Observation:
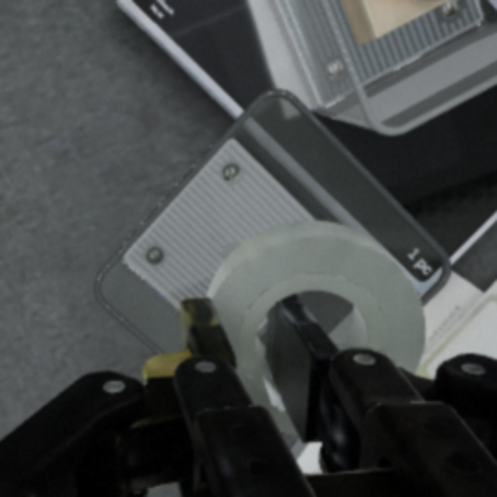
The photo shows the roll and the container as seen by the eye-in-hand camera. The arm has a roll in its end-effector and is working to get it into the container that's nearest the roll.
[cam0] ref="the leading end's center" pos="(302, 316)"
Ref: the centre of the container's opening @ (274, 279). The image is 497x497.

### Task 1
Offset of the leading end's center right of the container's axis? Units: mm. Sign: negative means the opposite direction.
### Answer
-8.9
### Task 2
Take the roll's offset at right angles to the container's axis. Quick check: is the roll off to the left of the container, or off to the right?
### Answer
It's off to the left.
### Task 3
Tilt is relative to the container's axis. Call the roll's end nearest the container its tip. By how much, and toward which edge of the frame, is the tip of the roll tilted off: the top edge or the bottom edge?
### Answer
6° toward the top edge
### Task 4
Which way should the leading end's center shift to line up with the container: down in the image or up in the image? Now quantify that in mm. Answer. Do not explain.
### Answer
down, 1.0 mm
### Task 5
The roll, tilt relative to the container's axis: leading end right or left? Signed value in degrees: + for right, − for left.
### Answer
11
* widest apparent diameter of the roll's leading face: 203 px
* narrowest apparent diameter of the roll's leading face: 182 px
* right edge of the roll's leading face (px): (405, 322)
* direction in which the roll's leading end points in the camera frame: [0.15, -0.36, 0.92]
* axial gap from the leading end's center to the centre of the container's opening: 60.6 mm
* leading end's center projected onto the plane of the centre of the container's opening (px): (250, 277)
